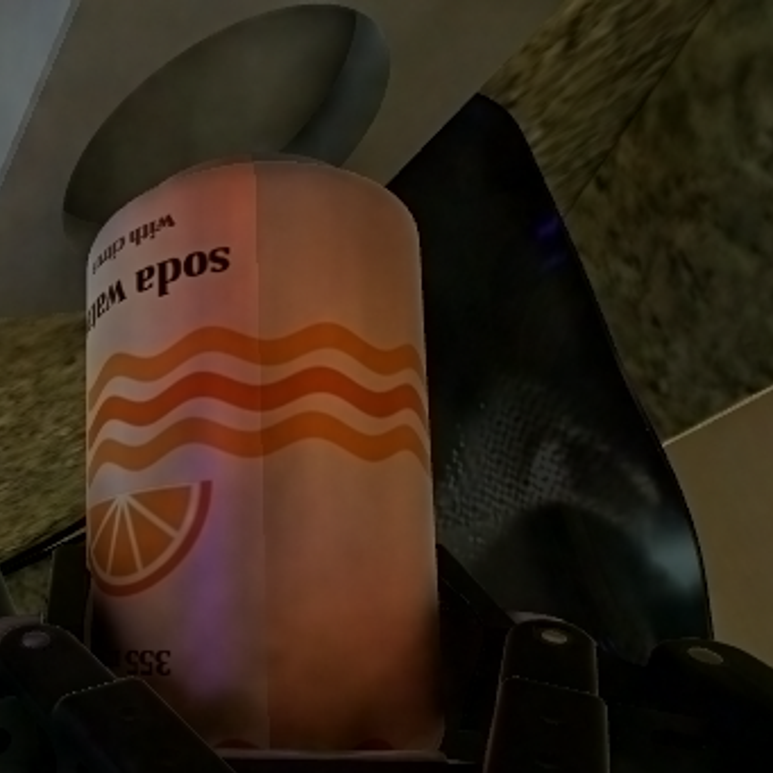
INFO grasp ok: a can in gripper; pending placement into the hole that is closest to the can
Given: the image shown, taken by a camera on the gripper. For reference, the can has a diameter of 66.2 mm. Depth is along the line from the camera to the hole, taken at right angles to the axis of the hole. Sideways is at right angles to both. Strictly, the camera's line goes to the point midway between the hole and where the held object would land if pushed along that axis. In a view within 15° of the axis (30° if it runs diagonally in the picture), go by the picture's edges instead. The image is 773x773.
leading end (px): (246, 218)
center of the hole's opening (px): (223, 164)
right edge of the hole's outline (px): (390, 57)
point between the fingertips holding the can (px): (242, 575)
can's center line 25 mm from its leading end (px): (249, 333)
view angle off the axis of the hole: 59°
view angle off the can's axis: 61°
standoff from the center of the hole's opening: 10.3 mm
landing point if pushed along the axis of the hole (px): (226, 178)
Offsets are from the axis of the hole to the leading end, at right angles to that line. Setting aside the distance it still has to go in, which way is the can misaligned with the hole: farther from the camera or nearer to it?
Farther
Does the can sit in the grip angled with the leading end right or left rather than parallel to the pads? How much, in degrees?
0°
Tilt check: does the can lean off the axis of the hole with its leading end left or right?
right
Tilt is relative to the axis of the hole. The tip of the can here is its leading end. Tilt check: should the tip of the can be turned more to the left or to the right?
left
